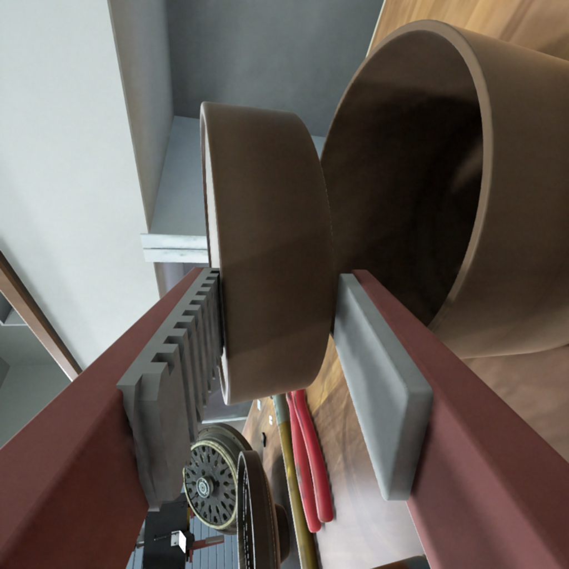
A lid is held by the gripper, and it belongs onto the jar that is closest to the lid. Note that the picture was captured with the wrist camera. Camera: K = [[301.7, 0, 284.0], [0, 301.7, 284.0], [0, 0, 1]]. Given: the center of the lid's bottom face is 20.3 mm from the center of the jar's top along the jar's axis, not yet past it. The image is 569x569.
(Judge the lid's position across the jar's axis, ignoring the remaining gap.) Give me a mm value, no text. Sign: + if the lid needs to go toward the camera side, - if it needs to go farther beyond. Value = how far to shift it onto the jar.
20
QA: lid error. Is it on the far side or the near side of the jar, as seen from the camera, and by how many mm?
Far side, 20 mm
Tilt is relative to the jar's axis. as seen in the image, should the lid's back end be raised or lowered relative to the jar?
it should be raised.
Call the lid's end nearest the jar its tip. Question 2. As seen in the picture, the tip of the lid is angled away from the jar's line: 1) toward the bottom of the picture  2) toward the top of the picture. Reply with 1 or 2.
2
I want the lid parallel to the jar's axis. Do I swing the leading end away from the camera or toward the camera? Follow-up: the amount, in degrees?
Toward, 2°
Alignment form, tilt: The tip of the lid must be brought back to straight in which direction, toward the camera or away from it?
The tip must be brought back 2° toward the camera.
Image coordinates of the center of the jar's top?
(357, 212)
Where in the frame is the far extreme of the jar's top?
(309, 218)
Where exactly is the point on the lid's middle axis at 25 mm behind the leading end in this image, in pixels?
(213, 260)
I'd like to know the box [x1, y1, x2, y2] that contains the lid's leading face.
[256, 110, 334, 389]
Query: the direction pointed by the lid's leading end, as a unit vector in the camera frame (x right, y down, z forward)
[0.96, -0.08, 0.26]
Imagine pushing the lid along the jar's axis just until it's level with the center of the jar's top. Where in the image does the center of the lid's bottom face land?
(329, 258)
